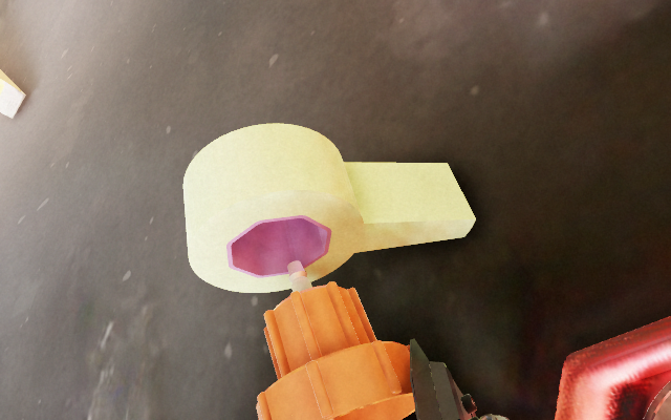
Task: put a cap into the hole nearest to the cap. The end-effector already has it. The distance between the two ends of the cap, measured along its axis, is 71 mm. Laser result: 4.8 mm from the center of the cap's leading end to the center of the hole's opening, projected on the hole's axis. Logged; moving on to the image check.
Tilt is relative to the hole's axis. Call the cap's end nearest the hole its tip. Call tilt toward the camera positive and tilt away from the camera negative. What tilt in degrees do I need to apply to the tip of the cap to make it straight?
-2°
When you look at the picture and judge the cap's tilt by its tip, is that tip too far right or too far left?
The tip is too far left.
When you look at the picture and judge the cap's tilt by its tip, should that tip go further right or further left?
The tip should go further right.
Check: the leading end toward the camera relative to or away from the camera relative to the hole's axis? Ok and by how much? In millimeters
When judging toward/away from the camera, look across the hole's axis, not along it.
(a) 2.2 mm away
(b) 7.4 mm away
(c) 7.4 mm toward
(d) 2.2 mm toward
b
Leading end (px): x=294, y=264
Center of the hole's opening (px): x=279, y=248
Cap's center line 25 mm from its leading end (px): x=311, y=315
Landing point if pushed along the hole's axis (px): x=291, y=255
